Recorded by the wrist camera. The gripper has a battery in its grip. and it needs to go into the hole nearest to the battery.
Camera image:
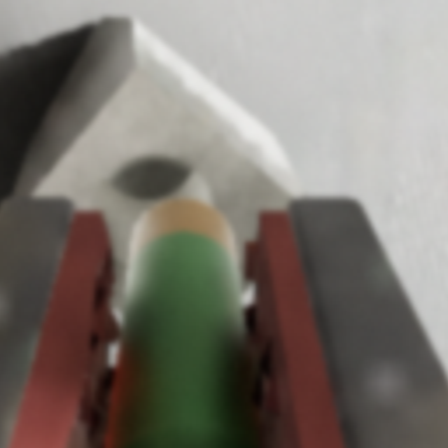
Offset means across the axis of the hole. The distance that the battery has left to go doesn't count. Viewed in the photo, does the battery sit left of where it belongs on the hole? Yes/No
No

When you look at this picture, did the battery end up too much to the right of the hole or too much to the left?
right

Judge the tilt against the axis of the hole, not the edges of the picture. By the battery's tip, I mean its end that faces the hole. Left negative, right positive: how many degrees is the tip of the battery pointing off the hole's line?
3°

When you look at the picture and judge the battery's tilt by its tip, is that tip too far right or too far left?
The tip is too far right.

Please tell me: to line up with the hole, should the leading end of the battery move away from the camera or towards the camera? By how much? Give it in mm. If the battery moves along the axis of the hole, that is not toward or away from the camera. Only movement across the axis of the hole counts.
1.8 mm away

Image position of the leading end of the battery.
[182, 240]

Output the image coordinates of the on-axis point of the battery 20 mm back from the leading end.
[183, 327]

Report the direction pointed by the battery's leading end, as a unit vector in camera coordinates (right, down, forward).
[0.01, -0.34, 0.94]

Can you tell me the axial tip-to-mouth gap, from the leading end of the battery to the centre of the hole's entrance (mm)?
14.6

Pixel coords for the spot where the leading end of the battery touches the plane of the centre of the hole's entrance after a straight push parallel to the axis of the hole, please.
[175, 196]

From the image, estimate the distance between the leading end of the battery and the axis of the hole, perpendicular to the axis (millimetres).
3.4
